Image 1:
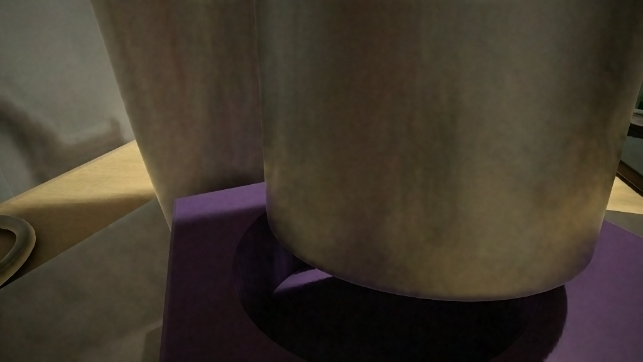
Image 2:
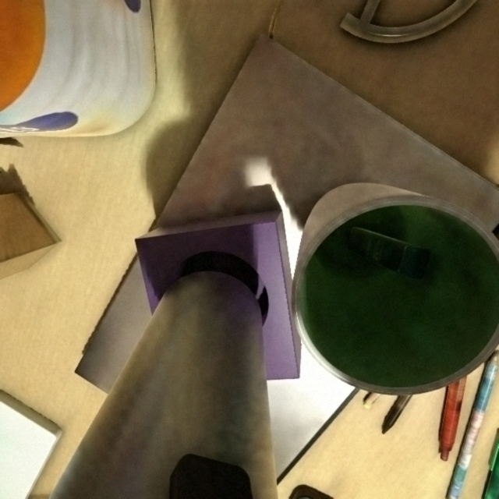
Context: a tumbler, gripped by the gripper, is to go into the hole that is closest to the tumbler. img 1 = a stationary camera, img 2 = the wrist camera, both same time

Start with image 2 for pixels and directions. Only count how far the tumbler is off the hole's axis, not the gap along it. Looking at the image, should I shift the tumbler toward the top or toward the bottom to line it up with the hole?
Shift it toward the top of the image.

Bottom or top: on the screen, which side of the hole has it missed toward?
bottom

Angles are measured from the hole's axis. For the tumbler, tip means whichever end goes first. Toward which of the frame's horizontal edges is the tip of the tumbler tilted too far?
Toward the top edge

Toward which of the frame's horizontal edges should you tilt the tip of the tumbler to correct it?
Toward the bottom edge

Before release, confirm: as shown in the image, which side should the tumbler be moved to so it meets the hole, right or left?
Right

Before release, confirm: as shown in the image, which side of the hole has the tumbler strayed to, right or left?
Left

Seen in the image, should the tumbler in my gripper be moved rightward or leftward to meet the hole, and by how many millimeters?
Rightward, 2.6 mm

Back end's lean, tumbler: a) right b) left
a

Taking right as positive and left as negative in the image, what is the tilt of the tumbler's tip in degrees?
-9°

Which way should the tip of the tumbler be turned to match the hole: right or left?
Right
